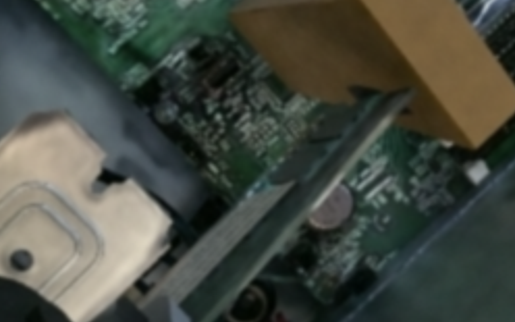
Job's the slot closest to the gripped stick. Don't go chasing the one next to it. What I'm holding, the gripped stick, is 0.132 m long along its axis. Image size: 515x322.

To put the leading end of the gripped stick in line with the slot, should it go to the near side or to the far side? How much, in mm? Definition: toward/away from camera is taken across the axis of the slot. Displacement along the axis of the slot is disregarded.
Unclear from this view: probably between 15 mm to the far side and 26 mm to the far side. I'd look again from closer, or from another side.

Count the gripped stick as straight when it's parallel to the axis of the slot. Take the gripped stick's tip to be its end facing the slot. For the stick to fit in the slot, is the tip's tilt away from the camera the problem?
Yes

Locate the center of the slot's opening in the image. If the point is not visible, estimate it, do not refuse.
[376, 99]

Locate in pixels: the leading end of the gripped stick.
[367, 99]

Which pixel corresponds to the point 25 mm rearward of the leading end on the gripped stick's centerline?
[292, 180]

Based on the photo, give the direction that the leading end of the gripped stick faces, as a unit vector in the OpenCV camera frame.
[0.63, -0.67, 0.39]

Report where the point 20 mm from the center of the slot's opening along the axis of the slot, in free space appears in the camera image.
[316, 155]

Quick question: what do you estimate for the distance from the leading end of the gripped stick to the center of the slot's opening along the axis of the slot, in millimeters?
7

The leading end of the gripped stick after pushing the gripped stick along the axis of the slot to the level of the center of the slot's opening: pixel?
[390, 78]

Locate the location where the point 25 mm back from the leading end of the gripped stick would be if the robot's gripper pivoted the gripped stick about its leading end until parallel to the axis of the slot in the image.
[279, 181]
